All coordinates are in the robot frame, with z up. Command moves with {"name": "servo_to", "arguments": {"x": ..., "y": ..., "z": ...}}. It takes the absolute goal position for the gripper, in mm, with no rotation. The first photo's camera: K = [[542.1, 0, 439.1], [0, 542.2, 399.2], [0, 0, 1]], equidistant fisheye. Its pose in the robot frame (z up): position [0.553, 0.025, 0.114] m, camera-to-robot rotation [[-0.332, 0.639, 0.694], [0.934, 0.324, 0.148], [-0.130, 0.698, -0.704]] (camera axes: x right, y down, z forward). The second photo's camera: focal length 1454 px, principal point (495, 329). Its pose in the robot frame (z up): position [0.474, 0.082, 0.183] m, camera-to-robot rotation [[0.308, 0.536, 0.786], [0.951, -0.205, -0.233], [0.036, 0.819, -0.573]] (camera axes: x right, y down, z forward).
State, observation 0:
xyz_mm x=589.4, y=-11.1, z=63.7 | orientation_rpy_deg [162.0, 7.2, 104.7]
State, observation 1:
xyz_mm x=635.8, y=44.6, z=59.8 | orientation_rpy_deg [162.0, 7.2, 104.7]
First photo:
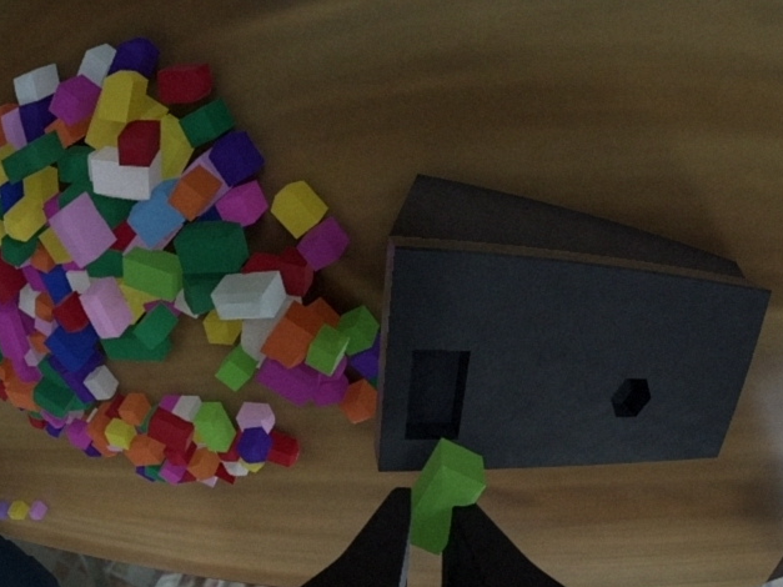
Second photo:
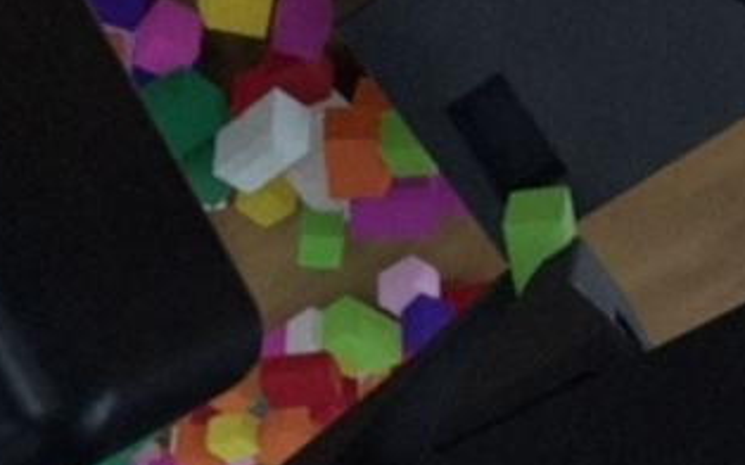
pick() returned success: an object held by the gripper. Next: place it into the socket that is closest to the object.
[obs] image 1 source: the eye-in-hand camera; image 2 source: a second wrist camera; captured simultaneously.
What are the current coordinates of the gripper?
x=635.8, y=44.6, z=59.8
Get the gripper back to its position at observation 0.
{"name": "servo_to", "arguments": {"x": 589.4, "y": -11.1, "z": 63.7}}
